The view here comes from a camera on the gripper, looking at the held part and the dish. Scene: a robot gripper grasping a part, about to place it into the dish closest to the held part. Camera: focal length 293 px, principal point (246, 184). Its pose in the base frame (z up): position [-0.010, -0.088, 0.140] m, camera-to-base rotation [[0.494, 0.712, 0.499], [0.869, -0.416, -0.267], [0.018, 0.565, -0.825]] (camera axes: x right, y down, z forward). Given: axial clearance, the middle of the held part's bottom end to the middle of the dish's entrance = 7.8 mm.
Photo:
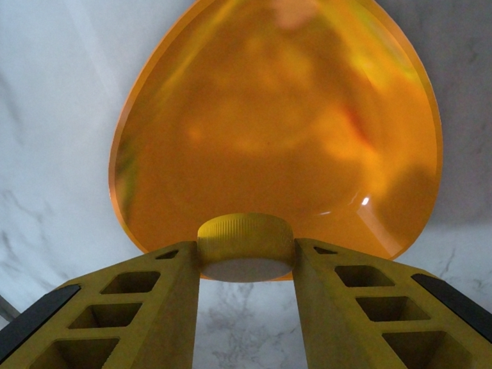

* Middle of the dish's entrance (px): (281, 188)
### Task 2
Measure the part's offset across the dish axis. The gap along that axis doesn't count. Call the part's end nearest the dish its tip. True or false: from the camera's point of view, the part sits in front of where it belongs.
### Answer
False
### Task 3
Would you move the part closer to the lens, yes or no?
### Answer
Yes
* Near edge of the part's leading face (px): (239, 212)
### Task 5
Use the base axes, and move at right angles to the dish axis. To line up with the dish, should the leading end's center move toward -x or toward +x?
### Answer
-x
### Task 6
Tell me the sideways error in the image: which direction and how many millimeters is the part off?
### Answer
Left, 13.1 mm
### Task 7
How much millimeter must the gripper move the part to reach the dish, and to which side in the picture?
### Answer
13.1 mm to the right
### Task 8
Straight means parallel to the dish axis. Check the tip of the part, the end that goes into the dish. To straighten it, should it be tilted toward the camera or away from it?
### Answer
Away from it
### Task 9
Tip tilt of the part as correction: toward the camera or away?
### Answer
As correction, the tip should be tilted 23.0° away from the camera.
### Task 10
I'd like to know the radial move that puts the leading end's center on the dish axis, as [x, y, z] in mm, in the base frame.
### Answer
[-4.8, 16.3, 0.0]
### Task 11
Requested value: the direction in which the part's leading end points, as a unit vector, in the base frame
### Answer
[-0.35, 0.18, -0.92]
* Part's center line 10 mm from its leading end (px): (246, 264)
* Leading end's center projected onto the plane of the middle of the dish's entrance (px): (245, 217)
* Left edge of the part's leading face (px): (199, 236)
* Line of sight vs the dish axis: 36.0 deg
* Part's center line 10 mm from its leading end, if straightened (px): (246, 257)
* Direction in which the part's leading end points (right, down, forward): [-0.03, -0.84, 0.54]
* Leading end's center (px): (245, 233)
